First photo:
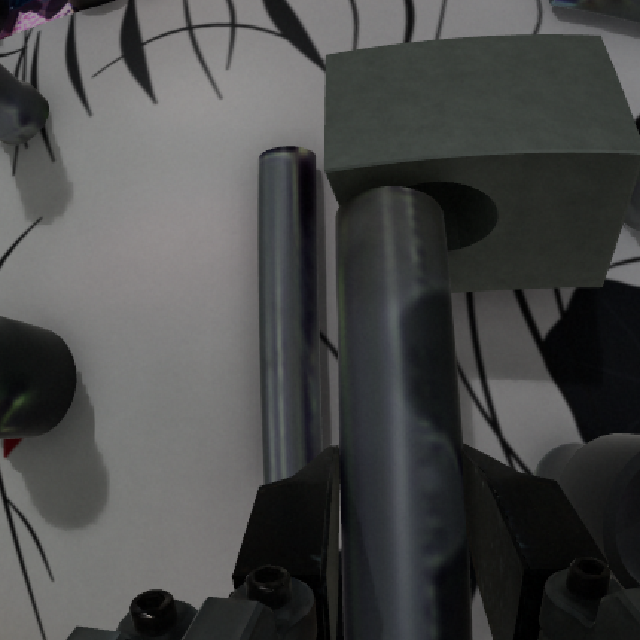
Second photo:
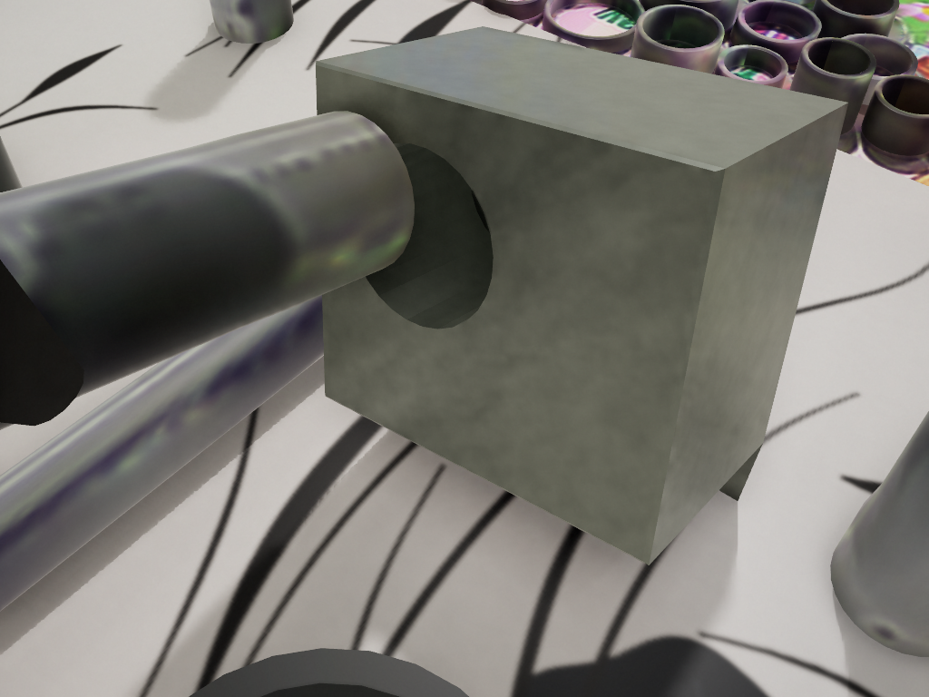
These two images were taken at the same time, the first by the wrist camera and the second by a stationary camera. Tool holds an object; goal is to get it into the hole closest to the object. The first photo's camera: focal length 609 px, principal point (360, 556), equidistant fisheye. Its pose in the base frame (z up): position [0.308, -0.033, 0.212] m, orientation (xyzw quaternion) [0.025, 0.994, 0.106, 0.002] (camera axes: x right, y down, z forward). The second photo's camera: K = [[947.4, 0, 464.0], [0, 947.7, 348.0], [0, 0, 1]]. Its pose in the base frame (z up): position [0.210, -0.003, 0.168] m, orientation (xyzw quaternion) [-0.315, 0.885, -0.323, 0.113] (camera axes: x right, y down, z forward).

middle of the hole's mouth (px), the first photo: (436, 219)
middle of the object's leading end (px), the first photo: (389, 219)
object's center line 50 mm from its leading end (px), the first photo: (399, 406)
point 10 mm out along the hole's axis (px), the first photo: (439, 251)
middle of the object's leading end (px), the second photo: (354, 192)
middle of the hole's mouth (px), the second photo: (416, 238)
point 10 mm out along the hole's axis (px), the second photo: (373, 257)
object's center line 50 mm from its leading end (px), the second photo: (76, 284)
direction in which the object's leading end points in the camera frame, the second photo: [0.61, -0.35, 0.71]
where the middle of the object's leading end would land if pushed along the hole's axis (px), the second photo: (365, 188)
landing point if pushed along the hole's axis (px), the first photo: (388, 211)
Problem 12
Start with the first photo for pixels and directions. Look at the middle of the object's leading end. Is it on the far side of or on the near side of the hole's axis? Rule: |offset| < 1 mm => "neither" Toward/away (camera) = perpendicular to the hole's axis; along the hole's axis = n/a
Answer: near side
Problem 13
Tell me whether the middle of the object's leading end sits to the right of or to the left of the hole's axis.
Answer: left
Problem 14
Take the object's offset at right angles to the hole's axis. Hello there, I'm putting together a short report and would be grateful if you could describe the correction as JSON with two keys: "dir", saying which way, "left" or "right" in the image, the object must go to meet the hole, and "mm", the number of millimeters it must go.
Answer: {"dir": "right", "mm": 11.6}
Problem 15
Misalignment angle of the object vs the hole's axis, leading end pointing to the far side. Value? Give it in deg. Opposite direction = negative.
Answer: +1
